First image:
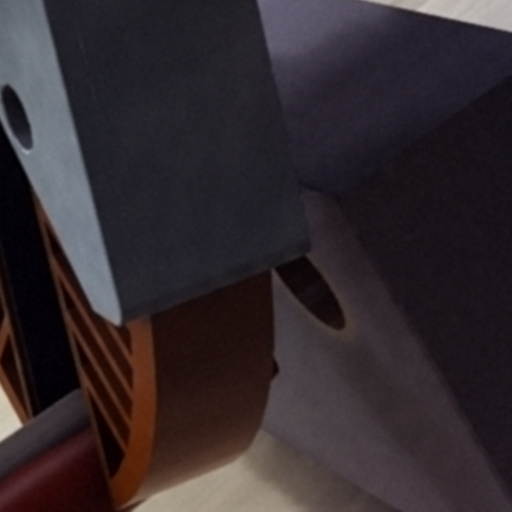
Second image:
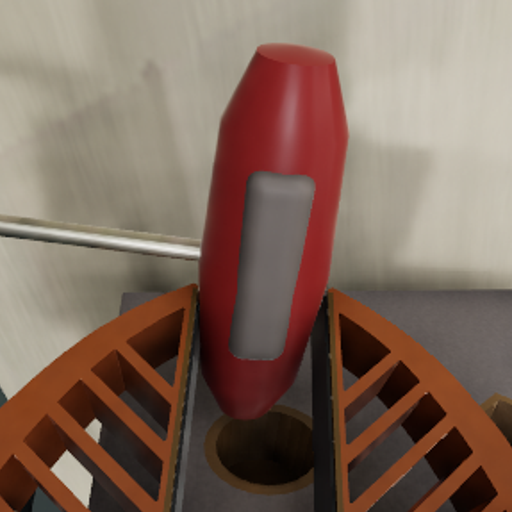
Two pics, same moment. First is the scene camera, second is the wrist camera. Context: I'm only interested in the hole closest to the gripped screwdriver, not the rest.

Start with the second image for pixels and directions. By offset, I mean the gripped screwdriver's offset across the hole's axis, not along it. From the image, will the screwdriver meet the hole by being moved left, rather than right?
No

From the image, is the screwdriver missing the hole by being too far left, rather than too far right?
Yes

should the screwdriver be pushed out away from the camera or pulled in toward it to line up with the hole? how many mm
pulled in toward the camera, 1.5 mm
